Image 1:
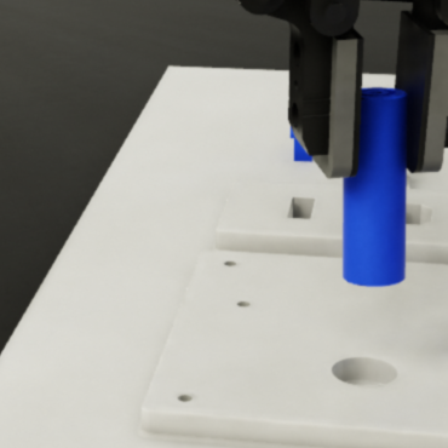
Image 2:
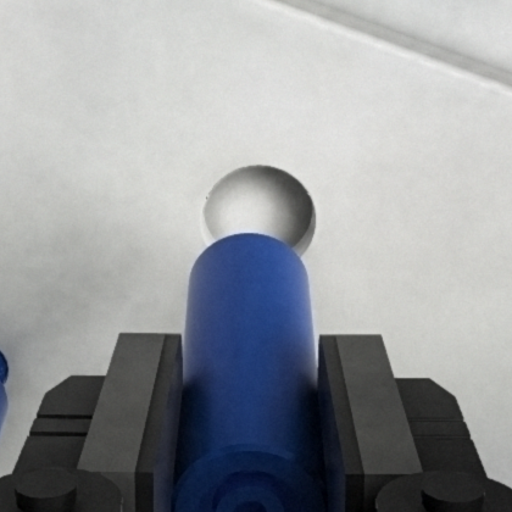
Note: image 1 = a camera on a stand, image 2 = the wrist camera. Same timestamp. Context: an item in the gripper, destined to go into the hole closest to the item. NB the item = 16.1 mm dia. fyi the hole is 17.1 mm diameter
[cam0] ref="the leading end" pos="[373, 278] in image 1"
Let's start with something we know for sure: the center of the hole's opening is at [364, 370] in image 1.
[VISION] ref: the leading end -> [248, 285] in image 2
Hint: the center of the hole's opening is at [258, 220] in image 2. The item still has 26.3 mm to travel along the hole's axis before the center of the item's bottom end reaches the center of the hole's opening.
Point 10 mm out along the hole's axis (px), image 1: [366, 337]
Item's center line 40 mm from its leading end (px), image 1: [374, 128]
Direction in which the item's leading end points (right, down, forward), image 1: [0.04, 0.97, 0.25]
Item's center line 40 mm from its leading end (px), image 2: [249, 461]
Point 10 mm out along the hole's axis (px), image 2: [259, 241]
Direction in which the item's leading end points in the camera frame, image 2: [0.01, -0.33, 0.94]
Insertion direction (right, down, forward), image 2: [0.00, -0.20, 0.98]
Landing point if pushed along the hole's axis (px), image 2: [247, 226]
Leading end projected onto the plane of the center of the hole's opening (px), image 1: [369, 368]

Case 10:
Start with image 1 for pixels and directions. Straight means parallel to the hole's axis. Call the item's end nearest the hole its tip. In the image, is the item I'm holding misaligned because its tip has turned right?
Yes

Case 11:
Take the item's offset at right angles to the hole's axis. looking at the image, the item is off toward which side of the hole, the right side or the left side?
the right side

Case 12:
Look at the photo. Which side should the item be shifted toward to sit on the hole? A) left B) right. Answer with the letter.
A

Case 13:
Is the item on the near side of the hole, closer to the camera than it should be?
No

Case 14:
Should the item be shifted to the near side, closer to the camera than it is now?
Yes

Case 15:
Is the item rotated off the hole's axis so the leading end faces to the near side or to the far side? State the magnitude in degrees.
Near side, 7.2°

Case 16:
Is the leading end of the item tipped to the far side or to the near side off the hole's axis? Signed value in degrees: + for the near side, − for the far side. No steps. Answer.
7.2
